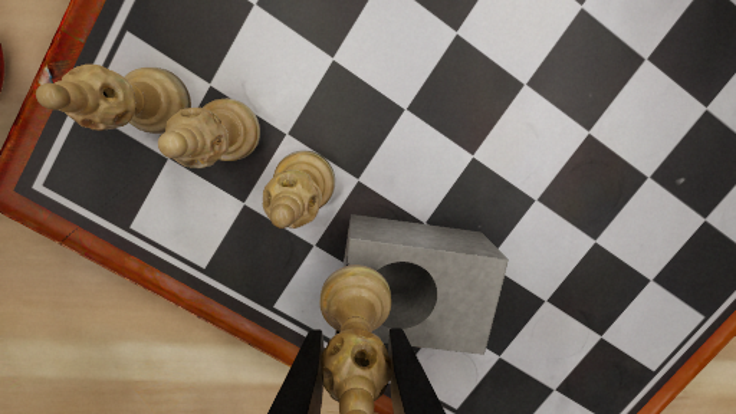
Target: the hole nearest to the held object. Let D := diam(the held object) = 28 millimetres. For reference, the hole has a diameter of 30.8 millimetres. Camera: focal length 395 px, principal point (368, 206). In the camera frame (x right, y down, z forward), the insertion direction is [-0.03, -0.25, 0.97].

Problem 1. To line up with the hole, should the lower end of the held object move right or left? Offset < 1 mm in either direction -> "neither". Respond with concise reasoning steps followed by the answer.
Leading end at (355, 293), hole at (400, 296)
Gap along the axis ≈ 3.9 mm
Pushed straight in, it lands at (355, 289)
Its miss has a component of 43.8 px left
Scale that way ≈ 2.4 px/mm
Offset = 43.8 / 2.4 = 18.2 mm
Final answer: right
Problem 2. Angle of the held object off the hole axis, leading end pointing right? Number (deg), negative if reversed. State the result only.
+1
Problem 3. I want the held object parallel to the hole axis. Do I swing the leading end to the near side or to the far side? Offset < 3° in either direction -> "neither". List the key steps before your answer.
If it were straight, the held object would be seen about 27° from end-on
It's seen about 31° from end-on
Its tail end leans 31 - 27 = 4° to the far side, so its leading end points to the near side
Final answer: far side
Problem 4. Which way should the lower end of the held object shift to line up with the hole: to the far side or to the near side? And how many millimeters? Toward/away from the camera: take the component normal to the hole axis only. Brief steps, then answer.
Leading end at (355, 293), hole at (400, 296)
Gap along the axis ≈ 3.9 mm
Pushed straight in, it lands at (355, 289)
Its miss has a component of 12.5 px to the near side
Scale that way ≈ 2.2 px/mm
Offset = 12.5 / 2.2 = 5.7 mm
Final answer: far side, 5.7 mm
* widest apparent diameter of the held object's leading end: 67 px
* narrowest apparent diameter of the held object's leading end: 59 px
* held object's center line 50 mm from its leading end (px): (354, 386)
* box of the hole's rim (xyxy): [363, 261, 437, 329]
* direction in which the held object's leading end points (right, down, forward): [-0.02, -0.33, 0.95]
